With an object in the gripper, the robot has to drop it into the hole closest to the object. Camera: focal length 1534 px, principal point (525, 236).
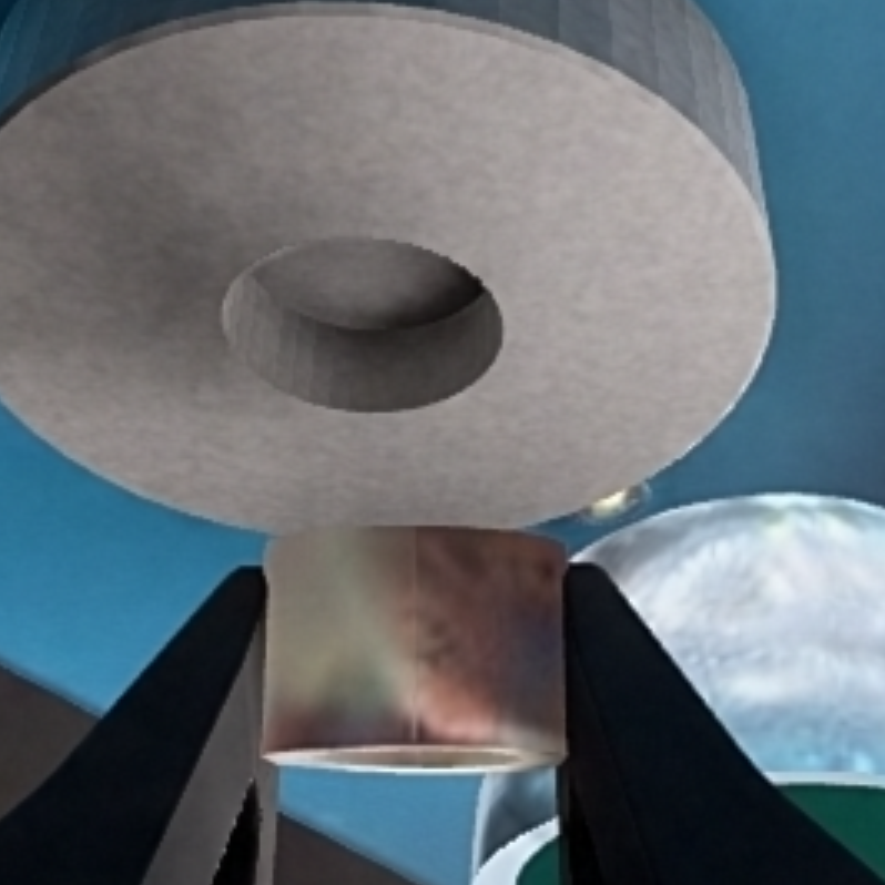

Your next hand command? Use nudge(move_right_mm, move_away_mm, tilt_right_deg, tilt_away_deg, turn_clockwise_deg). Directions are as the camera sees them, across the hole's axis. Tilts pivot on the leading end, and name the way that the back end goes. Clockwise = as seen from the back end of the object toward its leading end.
nudge(-5.1, -0.4, -2, -22, 0)
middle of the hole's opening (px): (362, 330)
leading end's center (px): (417, 549)
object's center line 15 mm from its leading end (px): (413, 767)
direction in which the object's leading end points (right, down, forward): [-0.01, -0.94, 0.34]
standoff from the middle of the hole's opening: 19.8 mm
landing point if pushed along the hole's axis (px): (425, 336)
